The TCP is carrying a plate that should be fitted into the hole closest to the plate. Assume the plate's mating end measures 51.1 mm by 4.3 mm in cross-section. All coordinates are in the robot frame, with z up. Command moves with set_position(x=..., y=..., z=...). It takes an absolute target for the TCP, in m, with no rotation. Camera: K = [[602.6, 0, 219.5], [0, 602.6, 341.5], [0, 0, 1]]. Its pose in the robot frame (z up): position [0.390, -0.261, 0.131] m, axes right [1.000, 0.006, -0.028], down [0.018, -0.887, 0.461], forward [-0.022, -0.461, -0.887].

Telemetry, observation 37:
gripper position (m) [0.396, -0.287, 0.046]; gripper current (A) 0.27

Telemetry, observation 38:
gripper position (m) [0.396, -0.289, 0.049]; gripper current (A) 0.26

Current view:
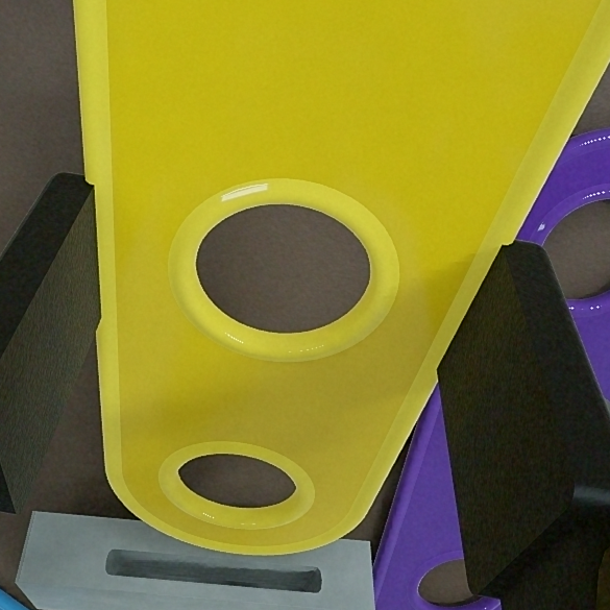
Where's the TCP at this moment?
[0.396, -0.289, 0.049]
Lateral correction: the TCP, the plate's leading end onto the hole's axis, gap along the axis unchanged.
set_position(x=0.395, y=-0.290, z=0.051)
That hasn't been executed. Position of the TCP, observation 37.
[0.396, -0.287, 0.046]
